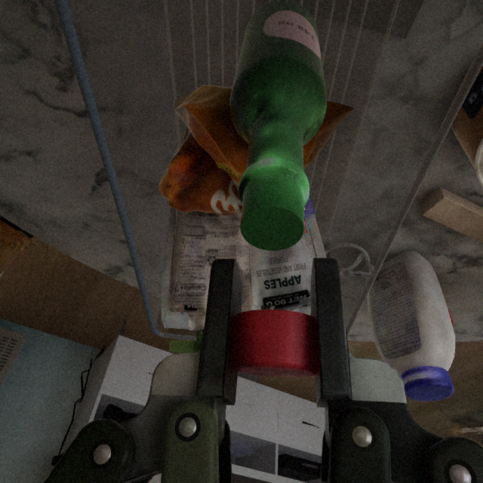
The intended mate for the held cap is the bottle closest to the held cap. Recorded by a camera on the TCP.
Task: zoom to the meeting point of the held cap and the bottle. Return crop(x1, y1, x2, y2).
crop(160, 150, 400, 390)
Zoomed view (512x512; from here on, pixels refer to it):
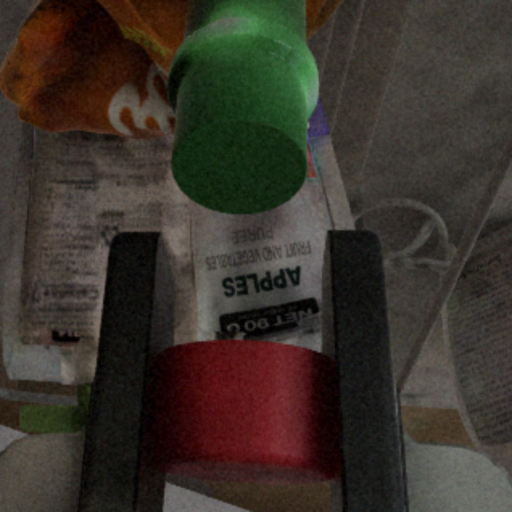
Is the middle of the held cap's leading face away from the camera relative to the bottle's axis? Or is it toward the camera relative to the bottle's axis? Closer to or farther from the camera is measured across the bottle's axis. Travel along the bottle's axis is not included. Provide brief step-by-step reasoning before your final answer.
Leading end at [244, 363], bottle at [238, 170]
Gap along the axis ≈ 30.9 mm
Pushed straight on, it lands at [250, 194]
Its miss has a component of 23.2 px away from the camera
Scale that way ≈ 4.38 px/mm
Offset = 23.2 / 4.38 = 5.3 mm
Answer: Away
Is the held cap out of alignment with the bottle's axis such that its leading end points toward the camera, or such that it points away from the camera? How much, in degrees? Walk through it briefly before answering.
If it were straight, the held cap would be seen about 59° from end-on
It's seen about 76° from end-on
Its tail end leans 76 - 59 = 17° away from the camera, so its leading end points toward the camera
Answer: Toward, 17°
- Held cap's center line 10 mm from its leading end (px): [242, 440]
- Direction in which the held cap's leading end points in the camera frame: [0.07, -0.90, 0.43]
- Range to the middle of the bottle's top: 12.3 cm
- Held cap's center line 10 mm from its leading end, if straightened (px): [242, 433]
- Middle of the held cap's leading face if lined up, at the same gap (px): [230, 341]
